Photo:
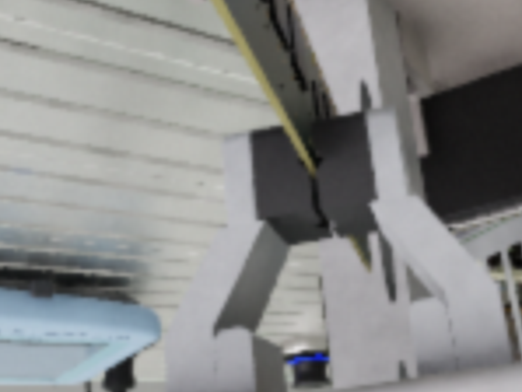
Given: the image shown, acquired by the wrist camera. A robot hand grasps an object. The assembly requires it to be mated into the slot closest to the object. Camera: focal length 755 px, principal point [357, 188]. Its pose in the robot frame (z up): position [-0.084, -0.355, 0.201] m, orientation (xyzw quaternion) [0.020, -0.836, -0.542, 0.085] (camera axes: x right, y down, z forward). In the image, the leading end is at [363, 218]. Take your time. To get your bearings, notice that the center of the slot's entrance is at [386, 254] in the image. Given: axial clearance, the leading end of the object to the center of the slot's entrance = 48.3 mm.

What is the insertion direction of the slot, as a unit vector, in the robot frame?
[-0.53, 0.85, 0.00]
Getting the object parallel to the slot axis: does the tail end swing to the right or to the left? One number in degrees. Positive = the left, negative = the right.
16.1
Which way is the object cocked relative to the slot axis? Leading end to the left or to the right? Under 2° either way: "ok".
Left
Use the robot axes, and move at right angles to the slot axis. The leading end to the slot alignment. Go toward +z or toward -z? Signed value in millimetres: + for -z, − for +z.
5.6
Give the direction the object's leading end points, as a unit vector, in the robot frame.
[-0.28, 0.96, -0.05]
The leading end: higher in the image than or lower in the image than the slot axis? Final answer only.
Lower
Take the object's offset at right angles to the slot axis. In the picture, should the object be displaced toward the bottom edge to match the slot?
No
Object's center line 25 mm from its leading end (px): [349, 186]
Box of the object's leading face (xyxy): [355, 170, 373, 269]
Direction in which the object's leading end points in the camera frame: [0.15, 0.34, 0.93]
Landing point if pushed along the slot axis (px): [425, 261]
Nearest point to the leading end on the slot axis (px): [319, 211]
